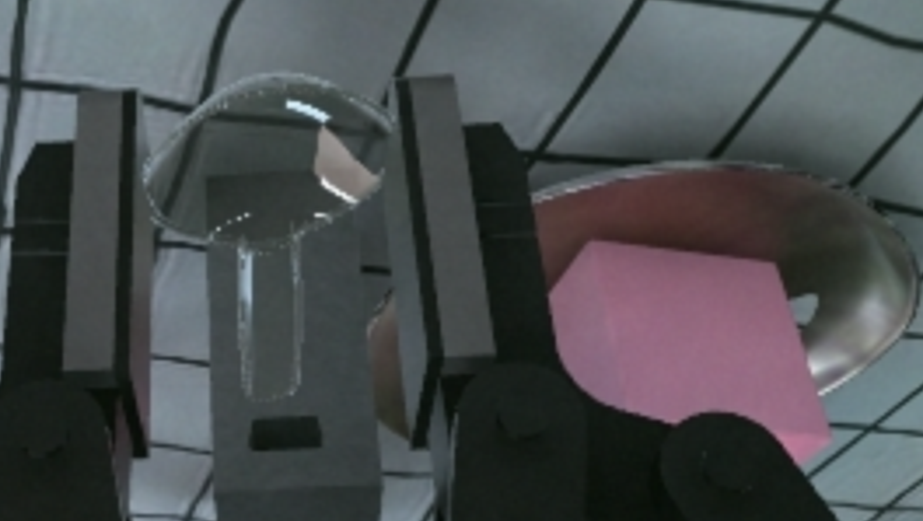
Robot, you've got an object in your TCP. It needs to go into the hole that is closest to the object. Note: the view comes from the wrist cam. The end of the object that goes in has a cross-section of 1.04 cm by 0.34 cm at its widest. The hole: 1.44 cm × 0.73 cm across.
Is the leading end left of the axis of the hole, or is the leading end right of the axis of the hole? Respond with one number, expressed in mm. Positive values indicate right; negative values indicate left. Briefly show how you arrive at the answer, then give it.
Leading end at [271, 393], hole at [285, 433]
Gap along the axis ≈ 5.5 mm
Pushed straight in, it lands at [271, 408]
Its miss has a component of 13.5 px left
Scale that way ≈ 5.1 px/mm
Offset = 13.5 / 5.1 = 2.6 mm
Answer: -2.6
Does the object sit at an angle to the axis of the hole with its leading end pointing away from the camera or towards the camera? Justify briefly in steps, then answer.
If it were straight, the object would be seen about 31° from end-on
It's seen about 16° from end-on
Its tail end leans 31 - 16 = 15° towards the camera, so its leading end points away from the camera
Answer: away
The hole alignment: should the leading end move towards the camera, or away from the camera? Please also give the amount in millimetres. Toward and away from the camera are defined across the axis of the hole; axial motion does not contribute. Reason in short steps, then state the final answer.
Leading end at [271, 393], hole at [285, 433]
Gap along the axis ≈ 5.5 mm
Pushed straight in, it lands at [271, 408]
Its miss has a component of 25.7 px away from the camera
Scale that way ≈ 4.44 px/mm
Offset = 25.7 / 4.44 = 5.8 mm
Answer: towards, 5.8 mm
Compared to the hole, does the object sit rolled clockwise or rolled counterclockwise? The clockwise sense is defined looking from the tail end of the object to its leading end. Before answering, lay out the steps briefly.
Across its leading end, its midline runs from [252, 396] to [289, 390]
Matched to the hole, that would run from [251, 394] to [290, 392]
So it's rolled about 8° counterclockwise
Answer: counterclockwise
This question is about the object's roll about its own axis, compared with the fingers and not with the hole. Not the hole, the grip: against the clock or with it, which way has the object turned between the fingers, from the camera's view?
against
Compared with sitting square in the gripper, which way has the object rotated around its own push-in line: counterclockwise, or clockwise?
It has rotated counterclockwise, by 8 degrees.
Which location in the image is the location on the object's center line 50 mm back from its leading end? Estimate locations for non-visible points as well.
[269, 309]
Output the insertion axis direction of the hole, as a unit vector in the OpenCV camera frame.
[0.05, 0.56, 0.83]
